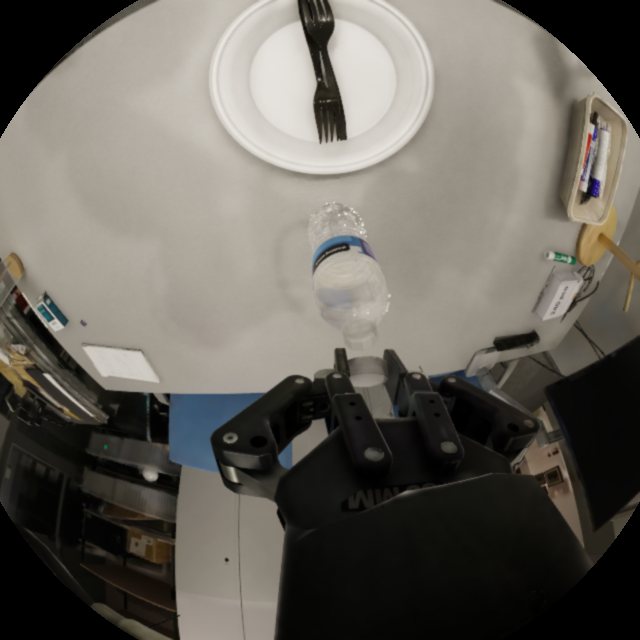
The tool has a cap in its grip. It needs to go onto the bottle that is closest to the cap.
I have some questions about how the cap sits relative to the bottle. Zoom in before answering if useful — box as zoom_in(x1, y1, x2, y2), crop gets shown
zoom_in(300, 290, 400, 390)
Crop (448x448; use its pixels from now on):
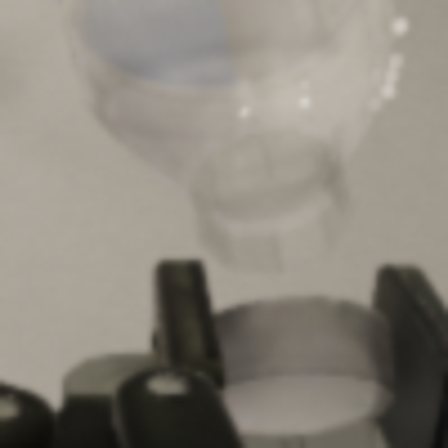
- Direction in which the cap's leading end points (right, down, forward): [0.03, -0.86, 0.51]
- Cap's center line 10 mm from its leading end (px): [293, 396]
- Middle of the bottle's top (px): [277, 228]
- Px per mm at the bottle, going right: 6.5
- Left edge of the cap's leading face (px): [191, 339]
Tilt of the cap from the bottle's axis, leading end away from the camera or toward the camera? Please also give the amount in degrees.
12.3 degrees toward
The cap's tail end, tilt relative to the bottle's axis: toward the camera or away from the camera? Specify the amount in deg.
12.3 degrees away
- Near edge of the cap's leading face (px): [278, 294]
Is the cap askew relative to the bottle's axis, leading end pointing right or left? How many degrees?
8.2 degrees right
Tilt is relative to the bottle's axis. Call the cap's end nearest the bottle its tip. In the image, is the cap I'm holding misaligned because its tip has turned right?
Yes
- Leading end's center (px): [290, 332]
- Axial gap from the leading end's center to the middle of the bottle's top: 17 mm
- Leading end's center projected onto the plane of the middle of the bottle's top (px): [271, 242]
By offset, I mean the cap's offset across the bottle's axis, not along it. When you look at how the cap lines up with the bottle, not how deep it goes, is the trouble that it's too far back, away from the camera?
Yes
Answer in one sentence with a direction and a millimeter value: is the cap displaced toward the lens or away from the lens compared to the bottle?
It is displaced 3 mm away from the lens.
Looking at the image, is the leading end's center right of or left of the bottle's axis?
Left
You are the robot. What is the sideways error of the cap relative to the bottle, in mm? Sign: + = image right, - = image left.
-1 mm
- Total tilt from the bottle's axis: 14.8 degrees
